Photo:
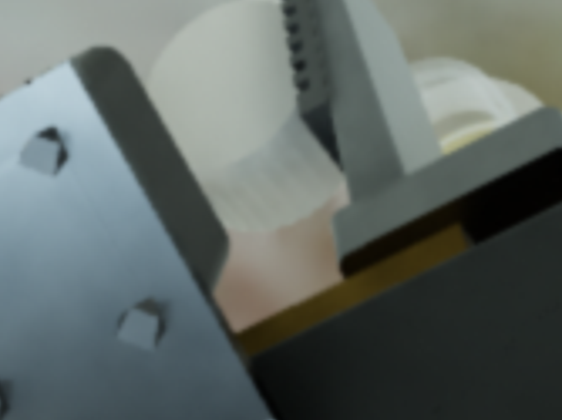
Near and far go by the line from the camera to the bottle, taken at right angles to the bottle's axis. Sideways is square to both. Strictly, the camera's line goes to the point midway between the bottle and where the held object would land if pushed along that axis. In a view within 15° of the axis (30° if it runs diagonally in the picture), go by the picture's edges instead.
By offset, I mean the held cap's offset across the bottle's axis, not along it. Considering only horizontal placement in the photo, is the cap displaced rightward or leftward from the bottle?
It's displaced leftward.
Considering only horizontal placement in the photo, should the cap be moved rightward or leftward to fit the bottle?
It should be moved rightward.
